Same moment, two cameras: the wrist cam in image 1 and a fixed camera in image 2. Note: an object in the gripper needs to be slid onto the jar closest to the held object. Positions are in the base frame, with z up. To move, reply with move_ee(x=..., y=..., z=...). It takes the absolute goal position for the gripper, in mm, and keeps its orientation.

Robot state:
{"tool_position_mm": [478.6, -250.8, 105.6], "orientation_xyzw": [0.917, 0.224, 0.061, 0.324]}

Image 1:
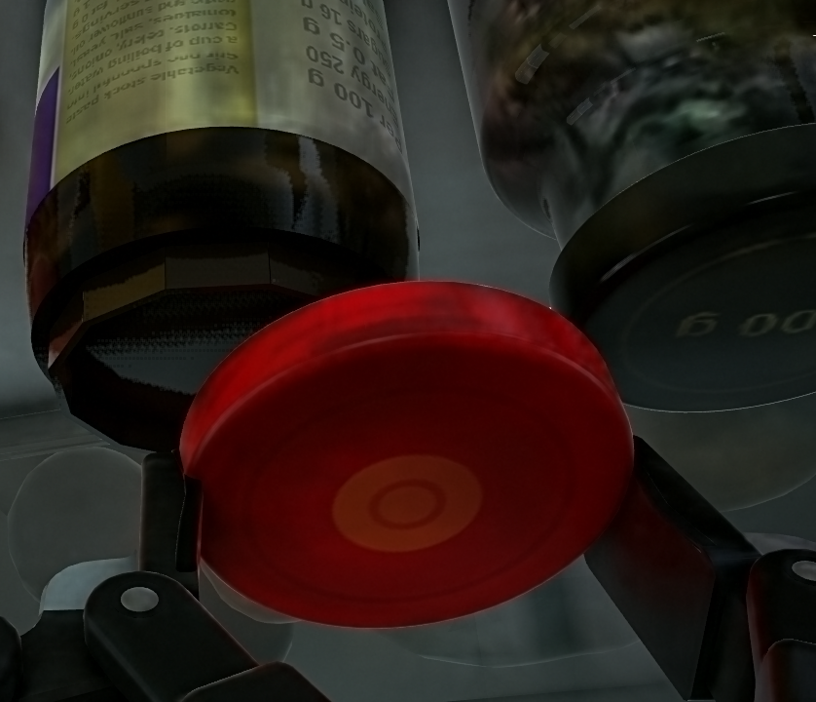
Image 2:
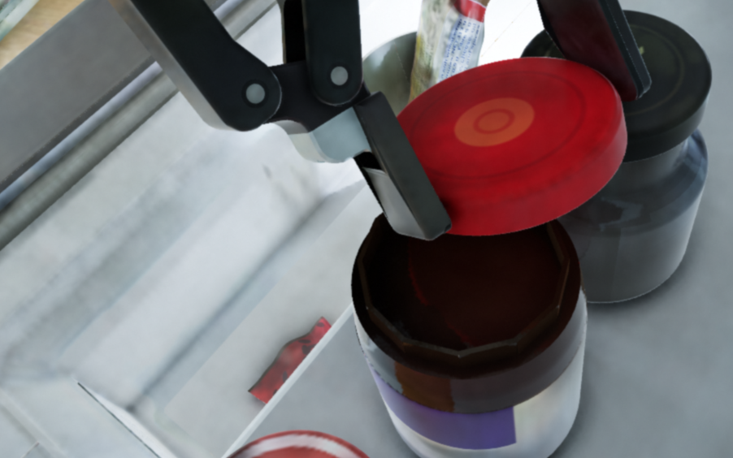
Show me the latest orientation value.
[0.917, 0.224, 0.061, 0.324]
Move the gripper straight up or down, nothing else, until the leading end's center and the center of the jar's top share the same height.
move_ee(x=478.6, y=-250.8, z=89.1)
